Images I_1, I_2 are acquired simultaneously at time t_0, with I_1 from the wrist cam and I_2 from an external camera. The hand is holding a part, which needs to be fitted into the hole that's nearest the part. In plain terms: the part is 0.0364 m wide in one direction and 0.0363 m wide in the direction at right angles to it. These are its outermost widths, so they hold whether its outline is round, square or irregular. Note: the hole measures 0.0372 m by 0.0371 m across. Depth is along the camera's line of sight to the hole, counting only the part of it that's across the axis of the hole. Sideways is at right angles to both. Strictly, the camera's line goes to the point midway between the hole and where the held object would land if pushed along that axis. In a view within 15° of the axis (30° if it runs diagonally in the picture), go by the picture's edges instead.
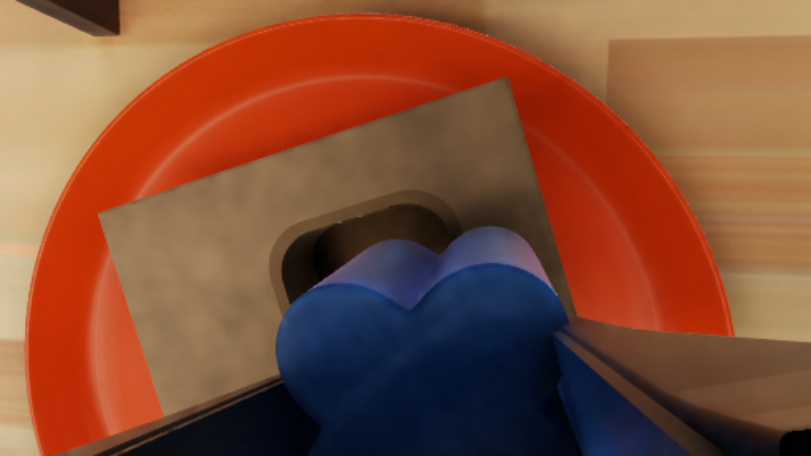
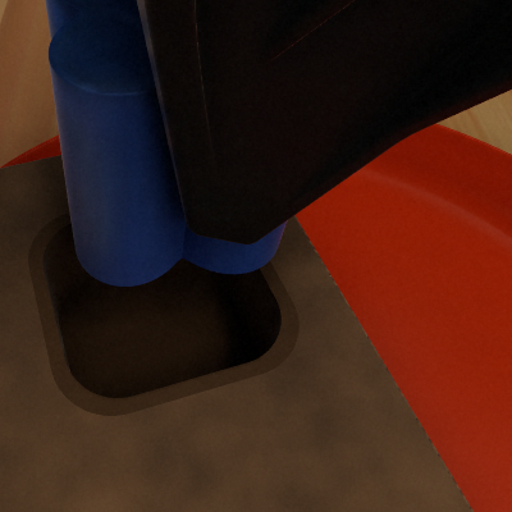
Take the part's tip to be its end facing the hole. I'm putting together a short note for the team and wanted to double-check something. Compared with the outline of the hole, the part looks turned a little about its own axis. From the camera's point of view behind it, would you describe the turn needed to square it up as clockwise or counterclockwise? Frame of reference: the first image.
Counterclockwise

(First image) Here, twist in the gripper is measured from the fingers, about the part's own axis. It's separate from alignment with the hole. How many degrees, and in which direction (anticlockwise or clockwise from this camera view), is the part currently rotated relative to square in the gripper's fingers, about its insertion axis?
6°, clockwise

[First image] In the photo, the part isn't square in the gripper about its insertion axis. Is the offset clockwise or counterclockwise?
Clockwise

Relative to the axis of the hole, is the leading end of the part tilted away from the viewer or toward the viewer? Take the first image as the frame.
Toward

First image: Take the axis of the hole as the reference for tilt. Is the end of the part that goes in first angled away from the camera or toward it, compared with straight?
toward

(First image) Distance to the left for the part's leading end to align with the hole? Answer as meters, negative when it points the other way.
0.0145

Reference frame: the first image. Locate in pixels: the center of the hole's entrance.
(377, 303)

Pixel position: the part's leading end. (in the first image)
(449, 324)

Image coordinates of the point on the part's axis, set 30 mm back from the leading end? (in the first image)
(434, 387)

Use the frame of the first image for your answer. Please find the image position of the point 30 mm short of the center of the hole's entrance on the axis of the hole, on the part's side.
(339, 348)

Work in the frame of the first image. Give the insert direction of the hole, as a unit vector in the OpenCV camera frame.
[0.15, -0.08, 0.99]

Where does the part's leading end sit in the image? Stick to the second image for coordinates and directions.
(169, 199)

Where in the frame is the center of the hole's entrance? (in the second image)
(157, 284)

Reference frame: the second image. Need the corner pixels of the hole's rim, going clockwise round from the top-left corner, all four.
(34, 230), (218, 187), (300, 347), (77, 412)

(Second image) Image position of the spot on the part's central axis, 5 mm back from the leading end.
(170, 181)

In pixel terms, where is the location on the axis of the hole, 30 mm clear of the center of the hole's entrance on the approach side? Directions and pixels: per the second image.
(156, 162)

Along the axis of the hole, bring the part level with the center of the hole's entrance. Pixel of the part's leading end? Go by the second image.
(168, 218)

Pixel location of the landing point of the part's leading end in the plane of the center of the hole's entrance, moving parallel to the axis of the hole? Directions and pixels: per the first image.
(451, 317)

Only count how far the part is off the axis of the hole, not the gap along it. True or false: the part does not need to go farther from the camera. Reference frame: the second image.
True

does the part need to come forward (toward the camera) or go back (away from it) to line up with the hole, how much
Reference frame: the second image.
forward, 15.2 mm

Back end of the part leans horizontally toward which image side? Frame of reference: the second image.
Right

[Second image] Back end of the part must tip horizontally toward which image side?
Left
